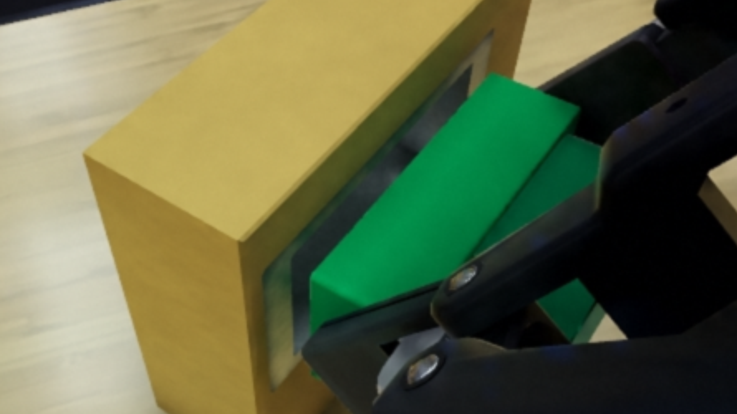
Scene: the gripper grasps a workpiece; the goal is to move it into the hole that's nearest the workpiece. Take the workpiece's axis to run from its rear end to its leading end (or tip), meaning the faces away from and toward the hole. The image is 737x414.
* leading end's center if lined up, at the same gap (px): [412, 221]
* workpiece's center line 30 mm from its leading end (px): [547, 291]
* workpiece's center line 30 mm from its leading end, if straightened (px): [546, 292]
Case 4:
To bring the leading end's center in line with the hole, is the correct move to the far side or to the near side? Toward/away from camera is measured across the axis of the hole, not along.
far side
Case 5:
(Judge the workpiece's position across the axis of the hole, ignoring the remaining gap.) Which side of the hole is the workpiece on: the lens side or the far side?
the lens side
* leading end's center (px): [402, 220]
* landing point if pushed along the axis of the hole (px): [374, 206]
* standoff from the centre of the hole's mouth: 6.5 mm
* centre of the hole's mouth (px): [385, 207]
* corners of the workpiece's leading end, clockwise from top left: [492, 69], [470, 180], [309, 376], [308, 276]
